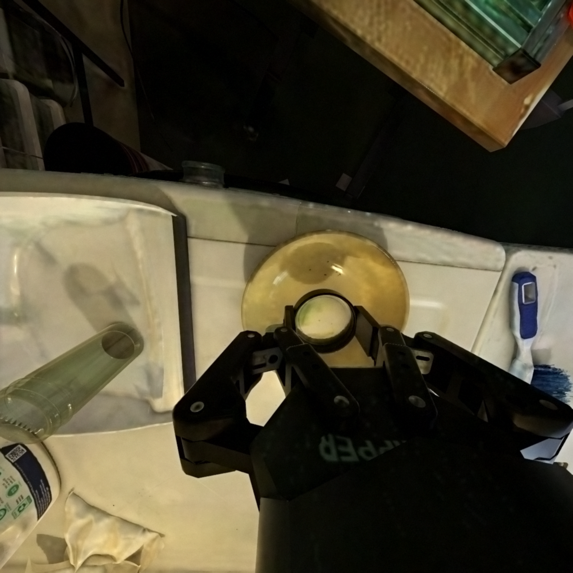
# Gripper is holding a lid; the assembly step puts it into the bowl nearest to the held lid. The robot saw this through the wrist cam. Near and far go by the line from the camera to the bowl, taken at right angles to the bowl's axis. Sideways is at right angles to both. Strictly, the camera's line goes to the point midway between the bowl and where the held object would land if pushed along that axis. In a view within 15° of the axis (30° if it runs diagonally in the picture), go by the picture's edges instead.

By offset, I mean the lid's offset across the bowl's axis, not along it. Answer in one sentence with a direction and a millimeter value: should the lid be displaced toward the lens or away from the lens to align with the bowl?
It should be displaced 5 mm away from the lens.
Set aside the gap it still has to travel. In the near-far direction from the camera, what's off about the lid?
It's too near the camera.
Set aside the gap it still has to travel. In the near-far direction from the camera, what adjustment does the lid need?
Move it farther from the camera.
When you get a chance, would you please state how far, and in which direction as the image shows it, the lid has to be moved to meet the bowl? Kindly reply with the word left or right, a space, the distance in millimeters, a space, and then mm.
right 3 mm
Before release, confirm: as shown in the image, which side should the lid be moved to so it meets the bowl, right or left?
Right
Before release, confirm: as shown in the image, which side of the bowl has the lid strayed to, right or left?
Left
